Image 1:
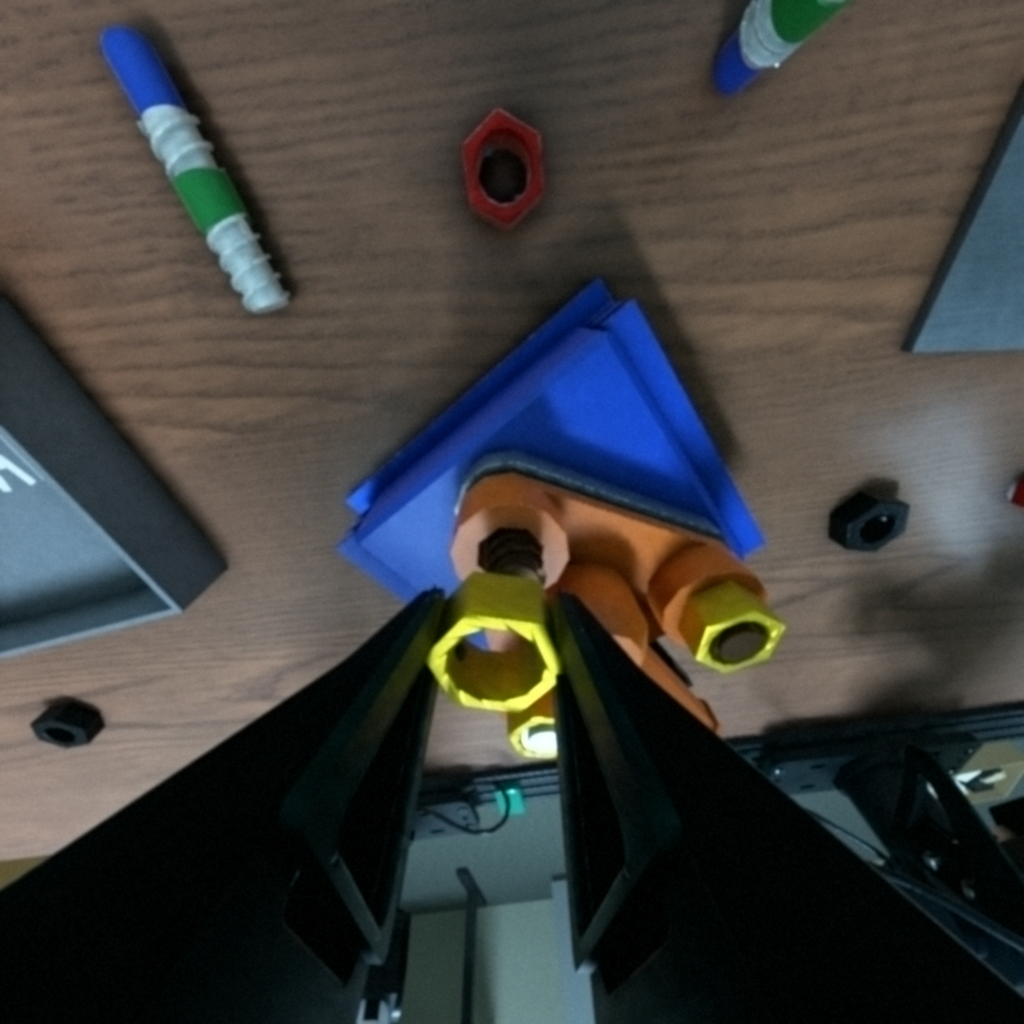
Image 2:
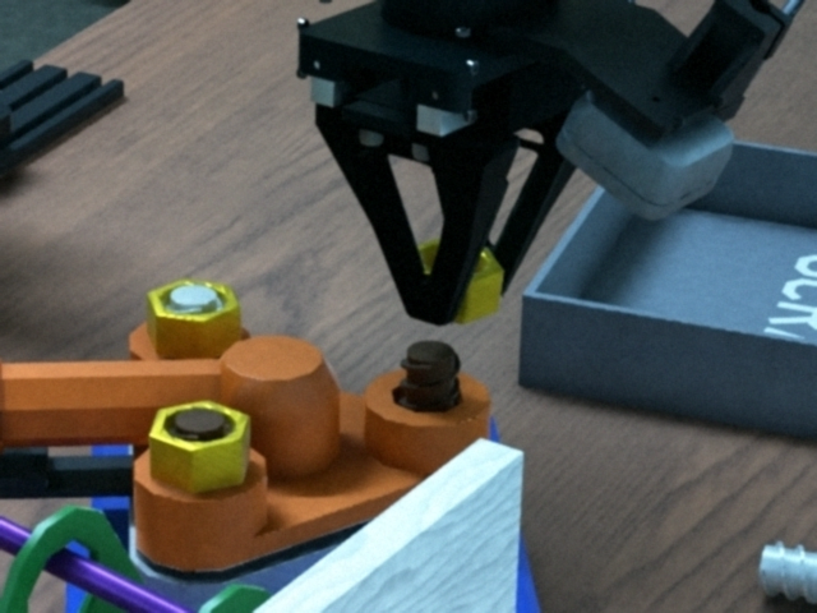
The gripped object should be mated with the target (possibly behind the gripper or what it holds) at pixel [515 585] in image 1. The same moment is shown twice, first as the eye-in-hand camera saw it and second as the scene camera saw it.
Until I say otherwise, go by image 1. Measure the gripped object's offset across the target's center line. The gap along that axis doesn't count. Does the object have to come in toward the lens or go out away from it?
out

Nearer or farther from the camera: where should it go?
farther

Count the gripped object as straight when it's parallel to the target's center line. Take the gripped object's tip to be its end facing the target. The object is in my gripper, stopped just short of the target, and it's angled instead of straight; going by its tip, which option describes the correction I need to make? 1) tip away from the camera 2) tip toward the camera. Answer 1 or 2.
2

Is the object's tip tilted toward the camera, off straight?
No.

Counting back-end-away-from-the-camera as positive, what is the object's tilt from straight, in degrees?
-4 degrees

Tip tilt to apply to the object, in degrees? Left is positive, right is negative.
+3°

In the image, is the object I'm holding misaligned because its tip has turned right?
Yes

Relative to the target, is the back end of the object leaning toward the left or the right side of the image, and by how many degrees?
Toward the left side, 3 degrees

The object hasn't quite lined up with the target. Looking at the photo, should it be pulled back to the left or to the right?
It should be pulled back to the right.

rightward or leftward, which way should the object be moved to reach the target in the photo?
rightward

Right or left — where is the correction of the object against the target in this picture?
Right
